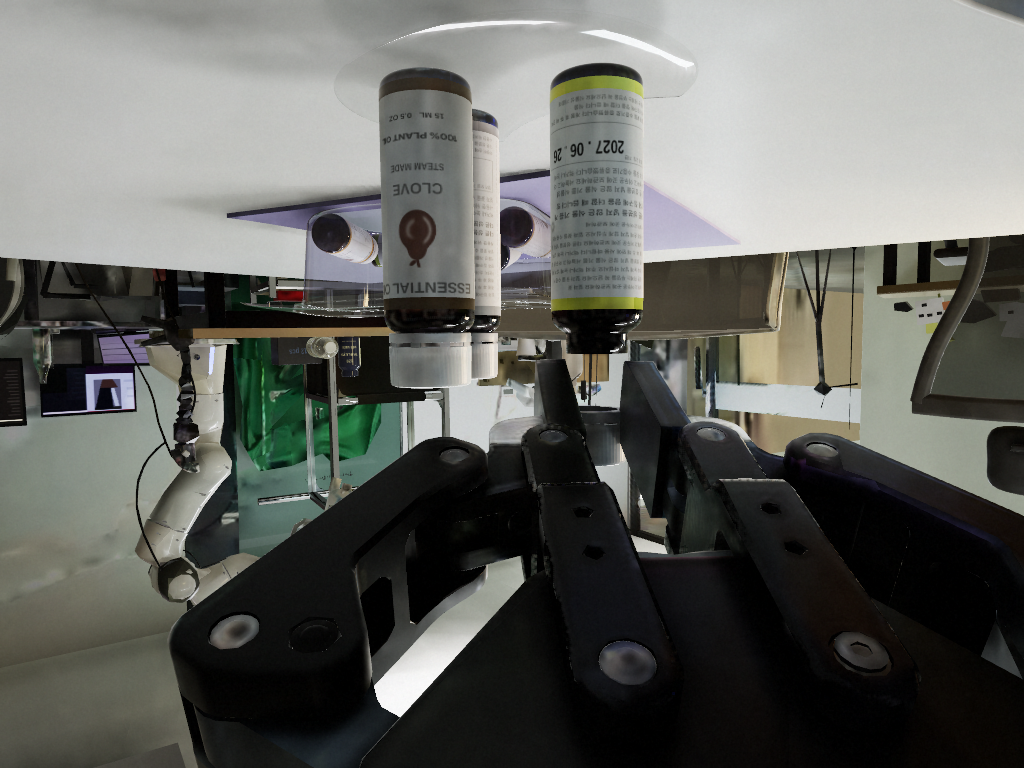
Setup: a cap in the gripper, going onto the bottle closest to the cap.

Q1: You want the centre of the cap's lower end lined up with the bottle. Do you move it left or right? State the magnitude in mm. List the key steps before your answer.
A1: Leading end at [586, 408], bottle at [596, 353]
Gap along the axis ≈ 14.6 mm
Pushed straight on, it lands at [586, 353]
Its miss has a component of 10.5 px left
Scale that way ≈ 3.84 px/mm
Offset = 10.5 / 3.84 = 2.7 mm
=> Right, 2.7 mm

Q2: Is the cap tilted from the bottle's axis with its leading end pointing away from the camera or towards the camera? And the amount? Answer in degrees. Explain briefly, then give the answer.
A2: Leading end at [586, 408]
10 mm back along its center line: [586, 446]
If it were straight, that would be at [586, 446]
The difference has a component of 0.2 px towards the camera
At about 0.62 px/mm, that's 0.2 / 0.62 = 0.3 mm
Its rear end leans asin(0.3 / 10) = 2° that way, so its leading end points away from the camera
=> Away, 2°

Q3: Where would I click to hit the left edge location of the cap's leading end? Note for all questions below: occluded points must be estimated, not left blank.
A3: [545, 407]

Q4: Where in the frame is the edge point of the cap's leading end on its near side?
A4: [586, 412]

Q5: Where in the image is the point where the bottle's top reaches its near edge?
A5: [597, 354]

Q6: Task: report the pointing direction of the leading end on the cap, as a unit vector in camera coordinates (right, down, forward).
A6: [0.01, -1.00, -0.05]
